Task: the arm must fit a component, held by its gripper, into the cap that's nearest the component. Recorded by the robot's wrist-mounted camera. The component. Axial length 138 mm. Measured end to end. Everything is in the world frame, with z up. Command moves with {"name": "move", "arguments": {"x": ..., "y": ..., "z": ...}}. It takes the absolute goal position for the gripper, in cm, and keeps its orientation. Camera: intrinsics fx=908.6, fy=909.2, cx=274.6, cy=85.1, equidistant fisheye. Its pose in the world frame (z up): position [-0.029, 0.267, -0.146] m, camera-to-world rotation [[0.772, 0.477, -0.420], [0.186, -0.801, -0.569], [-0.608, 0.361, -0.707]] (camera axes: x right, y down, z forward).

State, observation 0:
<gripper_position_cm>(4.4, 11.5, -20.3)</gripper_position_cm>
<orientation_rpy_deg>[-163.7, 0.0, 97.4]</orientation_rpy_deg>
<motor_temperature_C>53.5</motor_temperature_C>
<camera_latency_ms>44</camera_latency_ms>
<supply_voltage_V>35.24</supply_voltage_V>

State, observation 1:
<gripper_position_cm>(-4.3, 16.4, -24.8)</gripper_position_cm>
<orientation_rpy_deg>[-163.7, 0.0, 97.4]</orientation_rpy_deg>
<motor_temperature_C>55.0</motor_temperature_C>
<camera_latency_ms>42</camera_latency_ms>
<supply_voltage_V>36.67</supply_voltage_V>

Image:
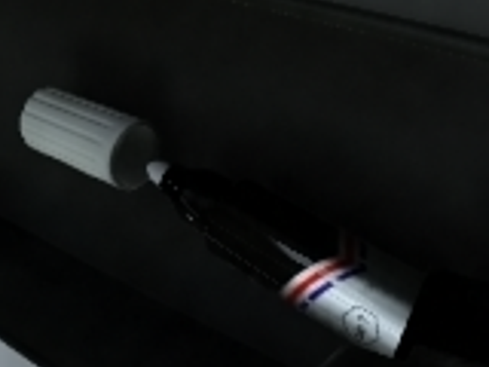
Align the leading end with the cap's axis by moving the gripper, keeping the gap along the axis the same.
{"name": "move", "arguments": {"x": -4.3, "y": 16.6, "z": -24.7}}
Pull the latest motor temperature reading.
55.0 C
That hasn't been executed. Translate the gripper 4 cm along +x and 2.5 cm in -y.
{"name": "move", "arguments": {"x": -0.3, "y": 13.9, "z": -24.8}}
